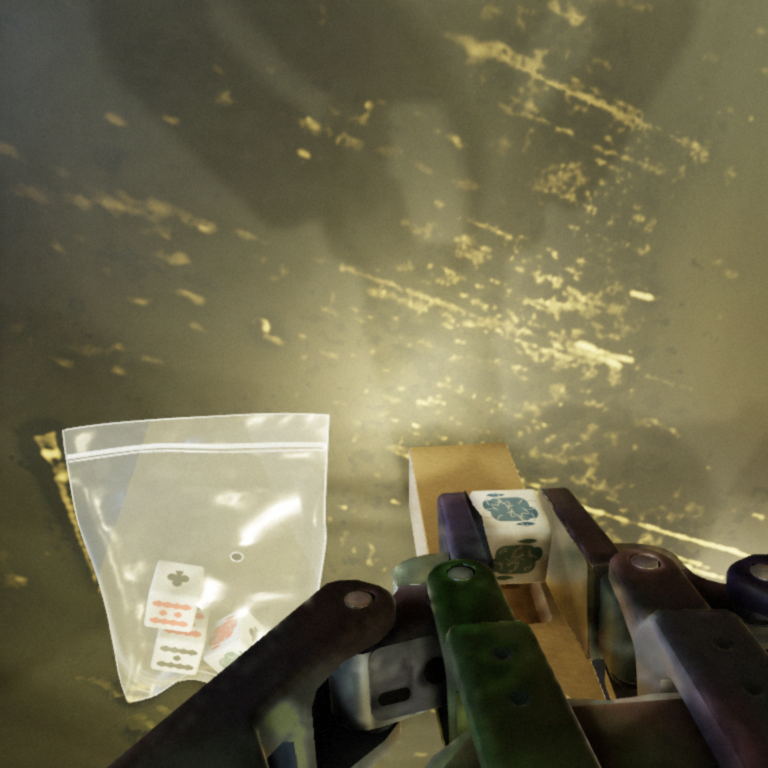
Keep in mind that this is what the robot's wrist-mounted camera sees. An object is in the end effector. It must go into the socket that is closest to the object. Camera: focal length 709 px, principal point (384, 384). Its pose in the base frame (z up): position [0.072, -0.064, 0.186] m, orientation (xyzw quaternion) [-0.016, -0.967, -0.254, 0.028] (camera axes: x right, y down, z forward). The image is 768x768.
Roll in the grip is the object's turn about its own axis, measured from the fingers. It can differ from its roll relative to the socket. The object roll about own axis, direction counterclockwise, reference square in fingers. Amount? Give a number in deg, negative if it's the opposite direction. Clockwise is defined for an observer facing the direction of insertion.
+2

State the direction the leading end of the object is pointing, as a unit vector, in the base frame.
[0.04, 1.00, 0.02]

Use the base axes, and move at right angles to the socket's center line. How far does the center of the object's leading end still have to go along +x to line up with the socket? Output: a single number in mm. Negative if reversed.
+0.8

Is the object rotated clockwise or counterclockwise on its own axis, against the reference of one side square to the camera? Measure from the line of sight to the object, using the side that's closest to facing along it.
Counterclockwise

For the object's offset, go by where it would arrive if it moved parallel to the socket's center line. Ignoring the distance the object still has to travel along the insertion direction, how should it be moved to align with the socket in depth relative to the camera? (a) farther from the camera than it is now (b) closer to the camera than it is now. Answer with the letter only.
b

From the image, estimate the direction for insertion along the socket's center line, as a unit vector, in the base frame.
[0.00, 1.00, 0.00]

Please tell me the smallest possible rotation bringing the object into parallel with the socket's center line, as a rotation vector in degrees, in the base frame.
[-1, 0, 2]

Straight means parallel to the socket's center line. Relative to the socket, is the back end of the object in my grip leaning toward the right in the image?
Yes

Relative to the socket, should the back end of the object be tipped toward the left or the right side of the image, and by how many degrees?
Toward the left side, 2 degrees

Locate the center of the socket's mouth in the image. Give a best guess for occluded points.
(500, 592)

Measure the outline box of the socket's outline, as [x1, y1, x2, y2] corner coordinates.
[452, 559, 554, 628]

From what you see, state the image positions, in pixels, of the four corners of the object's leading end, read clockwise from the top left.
(464, 540), (529, 538), (547, 584), (477, 587)

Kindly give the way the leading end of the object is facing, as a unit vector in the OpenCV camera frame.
[-0.02, 0.88, 0.47]

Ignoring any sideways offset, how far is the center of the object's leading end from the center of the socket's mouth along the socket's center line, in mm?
7.8 mm

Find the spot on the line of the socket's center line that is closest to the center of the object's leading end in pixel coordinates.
(502, 567)

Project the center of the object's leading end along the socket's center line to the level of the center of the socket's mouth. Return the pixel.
(502, 586)

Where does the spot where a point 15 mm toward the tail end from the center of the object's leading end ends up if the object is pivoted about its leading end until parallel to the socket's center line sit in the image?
(508, 512)
